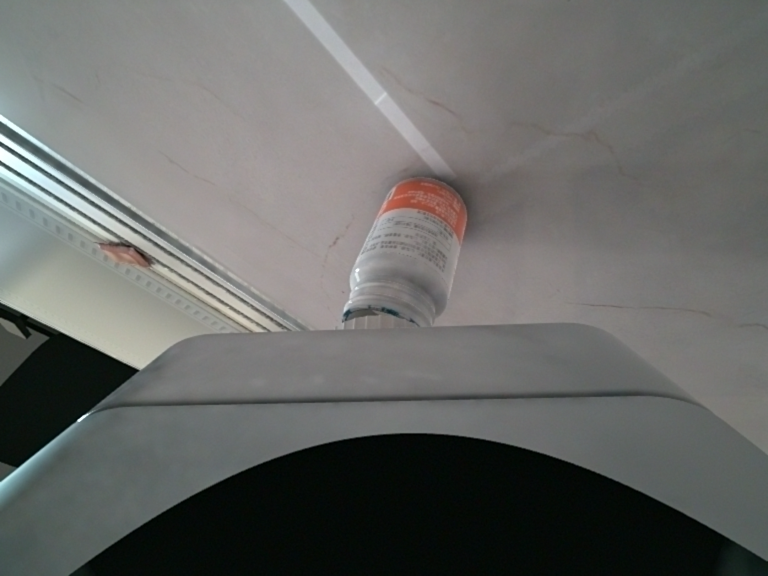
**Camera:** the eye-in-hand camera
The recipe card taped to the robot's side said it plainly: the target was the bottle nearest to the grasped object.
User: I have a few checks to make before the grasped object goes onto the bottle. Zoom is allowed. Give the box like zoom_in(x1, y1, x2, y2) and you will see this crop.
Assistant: zoom_in(270, 270, 450, 450)
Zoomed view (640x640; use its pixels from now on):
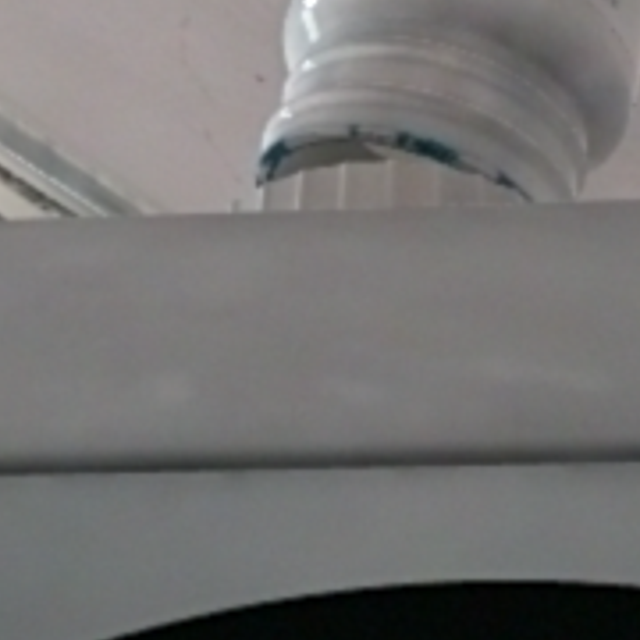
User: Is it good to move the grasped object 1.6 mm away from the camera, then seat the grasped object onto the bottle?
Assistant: Not yet. Swing the grasped object's rear end 15° left and 11° away from the camera, pivoting on its leading end. Then make that move, and push it straight on.
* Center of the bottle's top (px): (402, 227)
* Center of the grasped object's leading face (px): (386, 285)
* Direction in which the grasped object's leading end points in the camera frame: [0.01, -0.71, 0.70]
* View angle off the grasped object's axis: 55°
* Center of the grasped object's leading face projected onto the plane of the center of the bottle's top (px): (408, 222)
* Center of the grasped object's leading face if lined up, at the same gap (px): (380, 290)
